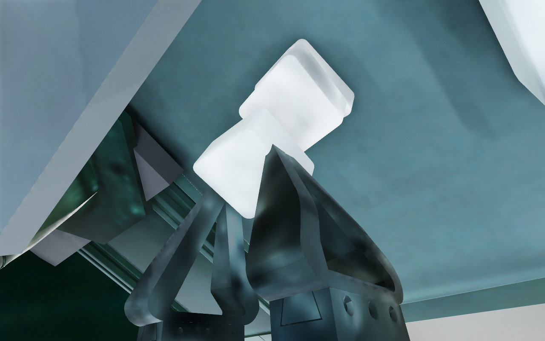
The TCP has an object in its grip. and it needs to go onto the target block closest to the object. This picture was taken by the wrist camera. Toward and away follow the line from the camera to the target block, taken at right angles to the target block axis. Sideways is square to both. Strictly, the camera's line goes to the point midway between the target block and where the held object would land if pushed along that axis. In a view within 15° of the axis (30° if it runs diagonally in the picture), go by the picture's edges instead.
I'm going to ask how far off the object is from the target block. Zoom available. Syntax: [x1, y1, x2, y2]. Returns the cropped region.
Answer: [140, 0, 440, 300]
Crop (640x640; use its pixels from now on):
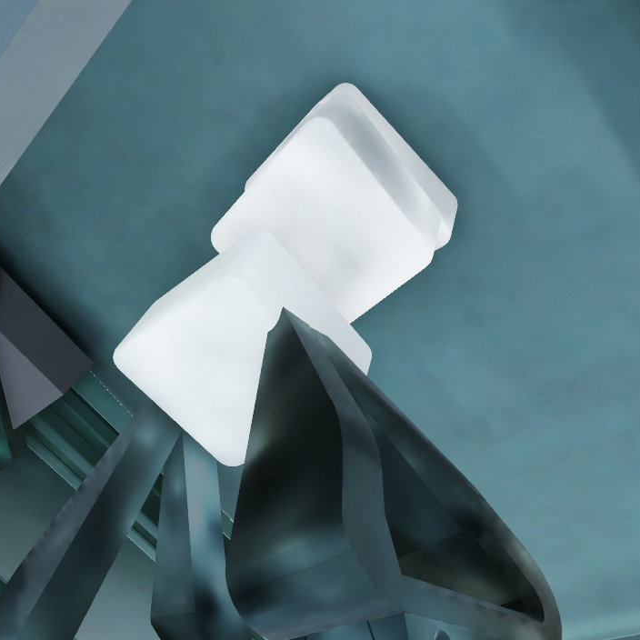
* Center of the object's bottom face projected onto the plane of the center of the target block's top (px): [268, 316]
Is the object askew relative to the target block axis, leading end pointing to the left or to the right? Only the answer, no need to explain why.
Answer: Left
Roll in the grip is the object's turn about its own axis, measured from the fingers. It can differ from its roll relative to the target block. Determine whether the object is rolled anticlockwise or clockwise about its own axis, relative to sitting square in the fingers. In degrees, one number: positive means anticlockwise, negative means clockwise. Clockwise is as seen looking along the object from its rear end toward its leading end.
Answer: -0.5
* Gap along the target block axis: 7.0 mm
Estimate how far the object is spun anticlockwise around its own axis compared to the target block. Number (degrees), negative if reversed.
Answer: -6.3
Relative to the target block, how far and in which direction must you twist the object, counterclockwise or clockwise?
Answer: Twist it 6.3° counterclockwise.
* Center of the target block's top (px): [315, 245]
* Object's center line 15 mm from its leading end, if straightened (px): [237, 366]
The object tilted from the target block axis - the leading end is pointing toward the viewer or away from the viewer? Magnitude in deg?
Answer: Toward, 1.5°
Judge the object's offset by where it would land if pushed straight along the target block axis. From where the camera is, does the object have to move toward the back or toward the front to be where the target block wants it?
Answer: front
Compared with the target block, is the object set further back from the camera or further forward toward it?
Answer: Further back
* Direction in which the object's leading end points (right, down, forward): [0.27, -0.59, 0.76]
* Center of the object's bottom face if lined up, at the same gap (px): [307, 259]
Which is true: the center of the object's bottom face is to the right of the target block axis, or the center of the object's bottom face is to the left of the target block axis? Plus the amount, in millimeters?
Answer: Left, 0.6 mm
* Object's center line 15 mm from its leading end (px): [239, 369]
